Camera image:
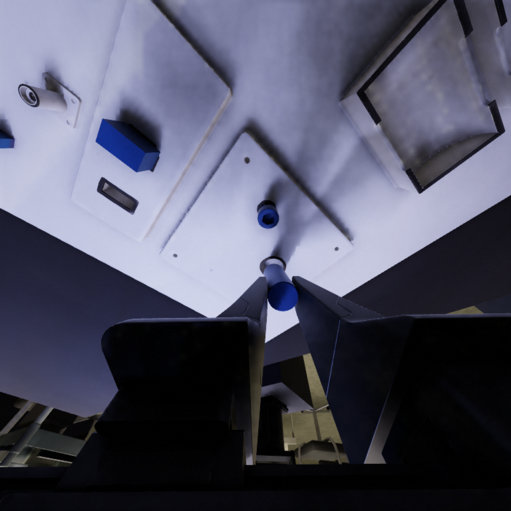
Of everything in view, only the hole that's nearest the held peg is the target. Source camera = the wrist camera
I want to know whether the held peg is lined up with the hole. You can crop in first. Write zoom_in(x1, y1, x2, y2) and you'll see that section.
zoom_in(210, 260, 330, 380)
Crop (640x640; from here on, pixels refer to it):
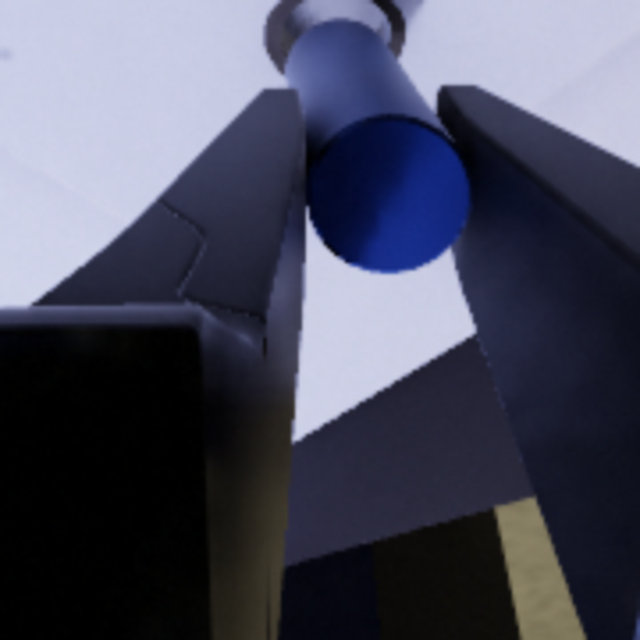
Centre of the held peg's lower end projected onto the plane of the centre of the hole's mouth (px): [336, 39]
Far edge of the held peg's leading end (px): [346, 123]
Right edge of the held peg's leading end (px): [393, 65]
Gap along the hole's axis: 8.0 mm
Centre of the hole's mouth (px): [335, 37]
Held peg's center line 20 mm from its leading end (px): [353, 109]

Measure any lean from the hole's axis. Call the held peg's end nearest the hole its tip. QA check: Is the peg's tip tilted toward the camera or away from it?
The tip is tilted 24° away from the camera.

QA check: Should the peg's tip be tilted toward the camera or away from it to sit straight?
The tip should be tilted 24° toward the camera.
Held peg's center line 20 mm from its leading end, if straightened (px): [349, 167]

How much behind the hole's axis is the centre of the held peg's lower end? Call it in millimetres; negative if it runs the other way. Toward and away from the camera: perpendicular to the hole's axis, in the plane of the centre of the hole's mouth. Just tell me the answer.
0.2
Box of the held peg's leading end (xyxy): [285, 18, 393, 123]

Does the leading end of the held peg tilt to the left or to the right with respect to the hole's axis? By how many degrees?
4 degrees left
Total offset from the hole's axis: 0.2 mm
